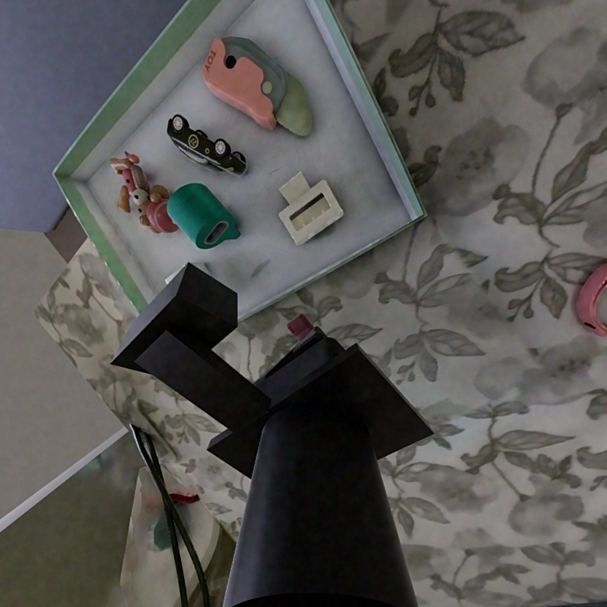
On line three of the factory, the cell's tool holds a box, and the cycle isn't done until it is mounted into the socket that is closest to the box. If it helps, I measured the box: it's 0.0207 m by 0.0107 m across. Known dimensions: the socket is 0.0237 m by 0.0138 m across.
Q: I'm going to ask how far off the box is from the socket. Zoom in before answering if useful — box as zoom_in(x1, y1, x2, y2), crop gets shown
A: zoom_in(180, 190, 350, 360)
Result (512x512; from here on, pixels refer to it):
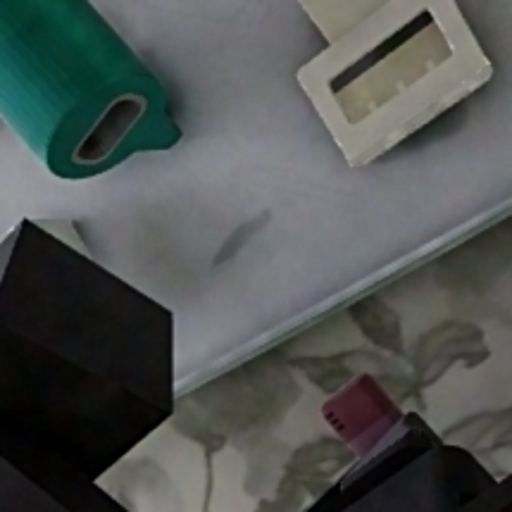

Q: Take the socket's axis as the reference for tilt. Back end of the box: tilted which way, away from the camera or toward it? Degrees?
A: Away from the camera, 5°

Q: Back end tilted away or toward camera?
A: away

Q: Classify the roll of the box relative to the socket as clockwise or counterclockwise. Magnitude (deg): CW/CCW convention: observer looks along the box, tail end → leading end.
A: 1° clockwise

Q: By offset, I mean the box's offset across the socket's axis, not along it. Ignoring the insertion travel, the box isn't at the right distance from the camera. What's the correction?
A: Bring it closer to the camera.

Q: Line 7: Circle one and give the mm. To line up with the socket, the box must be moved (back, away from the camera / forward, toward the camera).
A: Forward, toward the camera, 11.3 mm

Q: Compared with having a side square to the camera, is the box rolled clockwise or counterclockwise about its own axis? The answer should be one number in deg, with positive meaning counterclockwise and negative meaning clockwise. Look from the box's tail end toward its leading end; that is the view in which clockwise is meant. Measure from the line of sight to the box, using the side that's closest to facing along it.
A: 22

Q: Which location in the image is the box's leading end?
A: [340, 389]

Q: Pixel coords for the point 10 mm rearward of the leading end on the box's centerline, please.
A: [361, 412]

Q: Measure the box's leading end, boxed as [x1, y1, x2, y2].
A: [317, 369, 364, 408]

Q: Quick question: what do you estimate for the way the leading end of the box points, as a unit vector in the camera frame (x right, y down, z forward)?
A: [-0.65, -0.75, -0.11]

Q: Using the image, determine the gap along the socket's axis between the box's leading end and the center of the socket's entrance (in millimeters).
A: 103.1

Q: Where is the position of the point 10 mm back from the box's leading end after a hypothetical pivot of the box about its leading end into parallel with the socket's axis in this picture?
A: [361, 412]

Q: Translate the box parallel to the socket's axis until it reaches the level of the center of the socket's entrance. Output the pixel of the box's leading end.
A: [121, 145]
